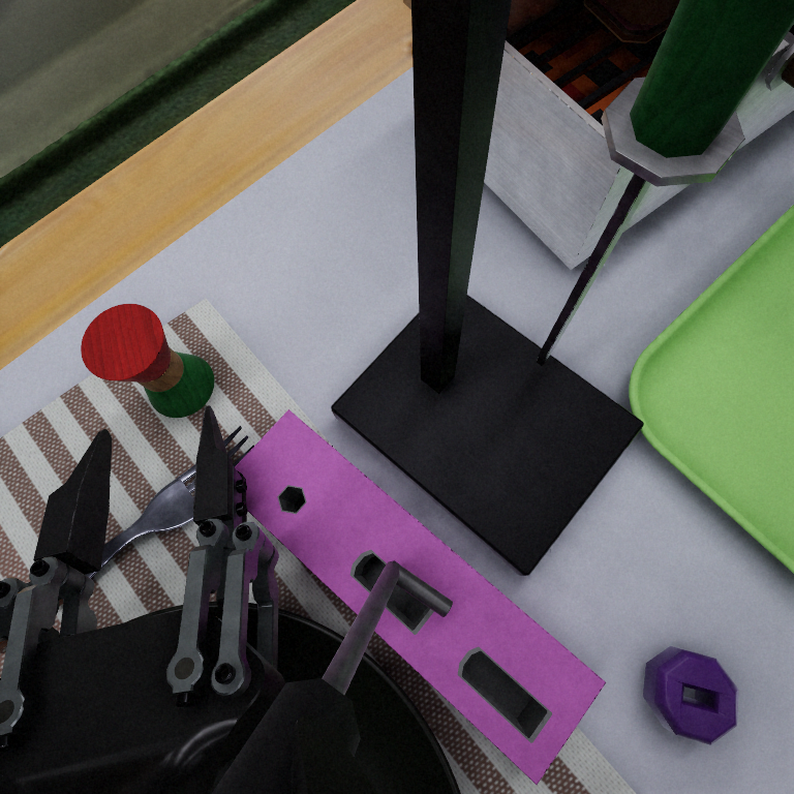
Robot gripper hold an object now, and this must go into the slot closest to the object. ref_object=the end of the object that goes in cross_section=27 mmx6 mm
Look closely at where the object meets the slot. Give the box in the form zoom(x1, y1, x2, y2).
zoom(170, 340, 540, 710)
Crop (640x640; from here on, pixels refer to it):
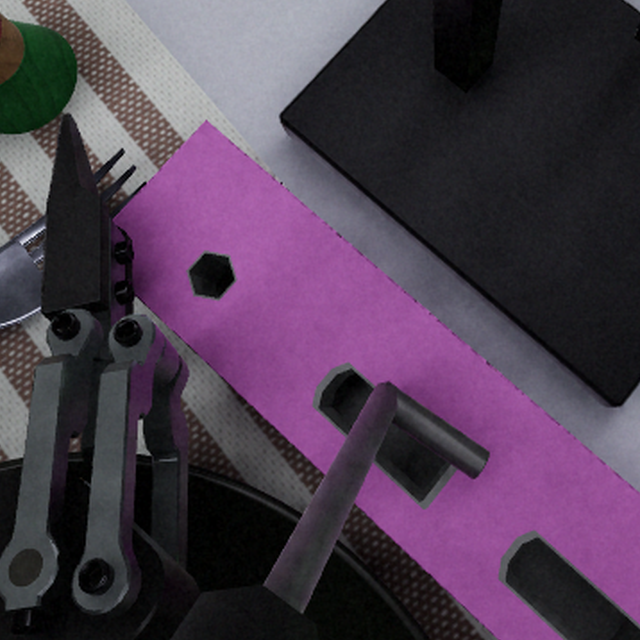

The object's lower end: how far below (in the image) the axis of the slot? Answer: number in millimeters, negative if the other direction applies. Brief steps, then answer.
Leading end at (429, 422), slot at (382, 431)
Gap along the axis ≈ 16.9 mm
Pushed straight in, it lands at (430, 420)
Its miss has a component of 11.1 px up in the image
Scale that way ≈ 4.65 px/mm
Offset = 11.1 / 4.65 = 2.4 mm
Answer: -2.4

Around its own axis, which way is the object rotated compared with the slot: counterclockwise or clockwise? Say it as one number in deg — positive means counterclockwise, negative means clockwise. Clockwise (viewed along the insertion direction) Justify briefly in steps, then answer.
Across its leading end, its midline runs from (376, 385) to (483, 460)
Matched to the slot, that would run from (379, 380) to (479, 465)
So it's rolled about 6° counterclockwise
Answer: 6

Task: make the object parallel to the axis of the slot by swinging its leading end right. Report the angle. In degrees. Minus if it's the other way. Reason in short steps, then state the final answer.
Leading end at (429, 422)
50 mm back along its center line: (387, 541)
If it were straight, that would be at (424, 431)
The difference has a component of 38.6 px left
At about 6.31 px/mm, that's 38.6 / 6.31 = 6.1 mm
Its back end leans asin(6.1 / 50) = 7° that way, so its leading end points right
Answer: -7

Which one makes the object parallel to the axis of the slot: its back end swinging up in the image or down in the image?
Up

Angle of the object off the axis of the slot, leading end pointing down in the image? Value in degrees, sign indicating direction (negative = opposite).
-19

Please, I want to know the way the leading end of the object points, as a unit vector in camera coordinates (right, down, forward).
[0.17, -0.03, 0.99]

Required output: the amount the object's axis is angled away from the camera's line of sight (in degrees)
22
